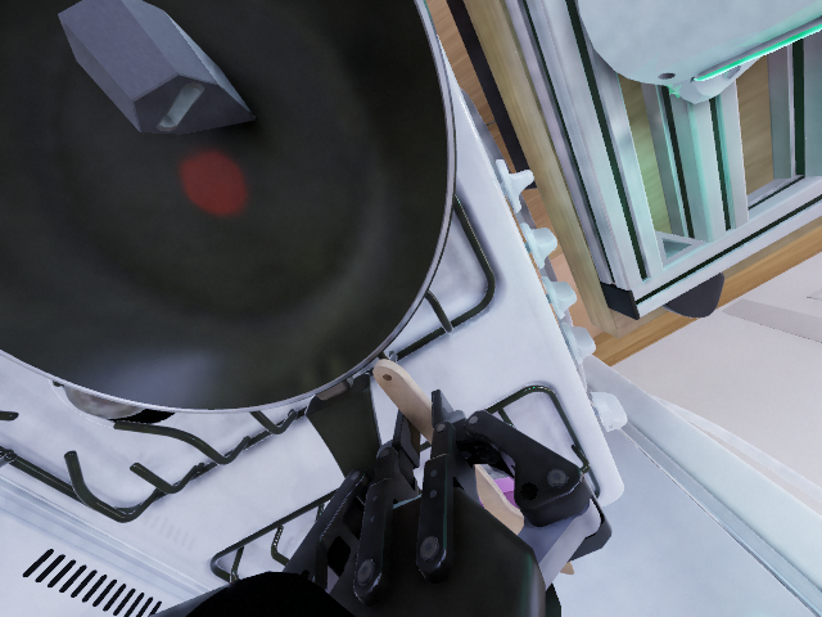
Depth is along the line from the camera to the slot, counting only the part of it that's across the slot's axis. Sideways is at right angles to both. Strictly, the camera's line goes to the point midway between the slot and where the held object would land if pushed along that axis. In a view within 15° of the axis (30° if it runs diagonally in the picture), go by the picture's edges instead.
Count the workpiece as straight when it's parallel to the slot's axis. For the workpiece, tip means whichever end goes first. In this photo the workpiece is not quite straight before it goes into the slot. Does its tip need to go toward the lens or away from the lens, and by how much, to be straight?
Away from the lens, 3.3°

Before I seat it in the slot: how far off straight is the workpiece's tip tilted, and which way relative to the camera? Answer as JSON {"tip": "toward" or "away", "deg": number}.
{"tip": "toward", "deg": 3.3}

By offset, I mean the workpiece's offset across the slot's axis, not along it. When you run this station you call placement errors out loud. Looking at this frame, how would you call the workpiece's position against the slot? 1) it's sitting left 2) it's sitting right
1

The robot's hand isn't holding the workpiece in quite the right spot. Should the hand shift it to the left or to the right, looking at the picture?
It should shift it to the right.

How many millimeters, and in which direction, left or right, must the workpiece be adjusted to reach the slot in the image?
3.2 mm, right
